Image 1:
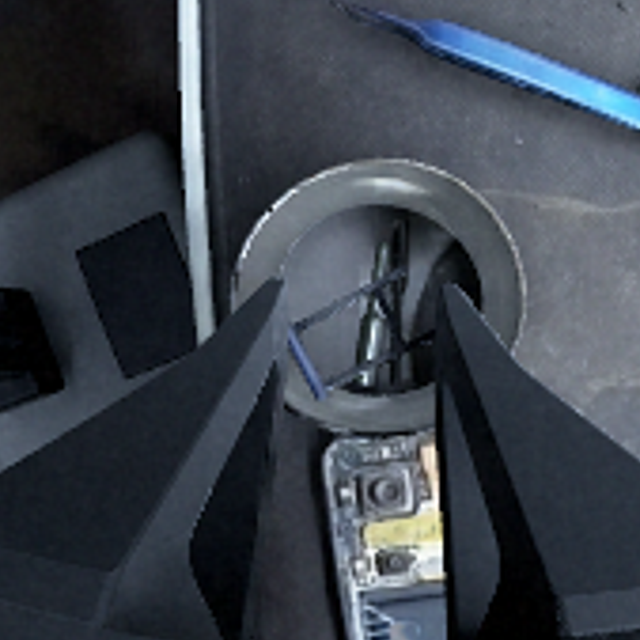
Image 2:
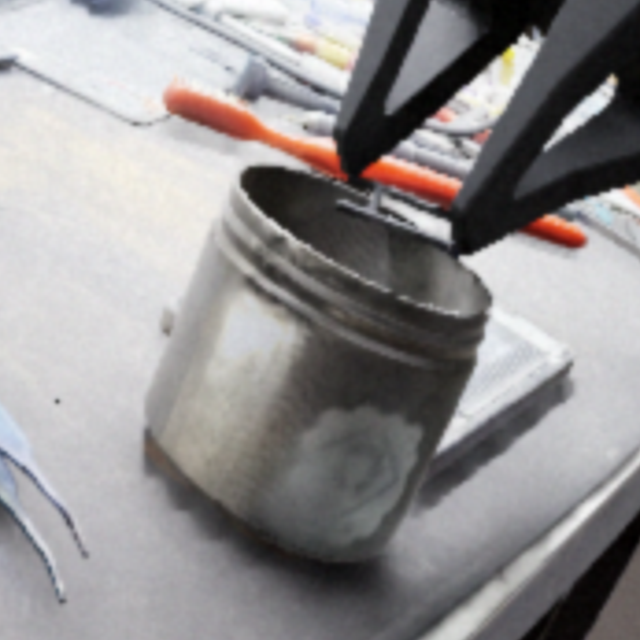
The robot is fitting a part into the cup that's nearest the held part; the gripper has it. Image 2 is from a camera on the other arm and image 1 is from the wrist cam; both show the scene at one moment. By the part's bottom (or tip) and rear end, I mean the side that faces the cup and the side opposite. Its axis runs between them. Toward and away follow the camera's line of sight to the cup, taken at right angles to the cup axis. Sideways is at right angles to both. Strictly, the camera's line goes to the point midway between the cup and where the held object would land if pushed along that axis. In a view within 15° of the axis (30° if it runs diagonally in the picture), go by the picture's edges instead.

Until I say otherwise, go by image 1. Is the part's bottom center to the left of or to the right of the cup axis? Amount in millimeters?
2.9 mm left

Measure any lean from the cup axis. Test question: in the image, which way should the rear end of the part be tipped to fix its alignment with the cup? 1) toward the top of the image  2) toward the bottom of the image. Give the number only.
2

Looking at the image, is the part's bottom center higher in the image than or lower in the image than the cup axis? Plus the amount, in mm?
6.3 mm lower

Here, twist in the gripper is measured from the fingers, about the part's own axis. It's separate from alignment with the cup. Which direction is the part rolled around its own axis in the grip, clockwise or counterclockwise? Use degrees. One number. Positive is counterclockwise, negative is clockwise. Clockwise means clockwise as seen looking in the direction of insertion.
+30

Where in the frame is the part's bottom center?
(362, 333)

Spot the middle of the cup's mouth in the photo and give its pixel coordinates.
(377, 299)

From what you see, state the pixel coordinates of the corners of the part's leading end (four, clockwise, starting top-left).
(279, 327), (403, 265), (445, 337), (317, 403)

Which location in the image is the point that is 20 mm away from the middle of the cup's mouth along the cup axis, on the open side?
(378, 298)

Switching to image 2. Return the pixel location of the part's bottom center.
(399, 217)

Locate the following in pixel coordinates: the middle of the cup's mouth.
(365, 234)

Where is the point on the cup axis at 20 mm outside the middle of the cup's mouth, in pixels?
(399, 140)

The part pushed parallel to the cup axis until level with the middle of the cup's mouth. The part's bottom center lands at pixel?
(391, 241)

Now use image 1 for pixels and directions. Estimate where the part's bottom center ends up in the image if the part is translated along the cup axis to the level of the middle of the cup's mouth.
(362, 332)

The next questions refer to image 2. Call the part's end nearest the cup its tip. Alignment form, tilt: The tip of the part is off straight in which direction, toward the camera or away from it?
The tip is off straight by 12° away from the camera.

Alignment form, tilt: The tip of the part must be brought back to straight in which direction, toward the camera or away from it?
The tip must be brought back 12° toward the camera.
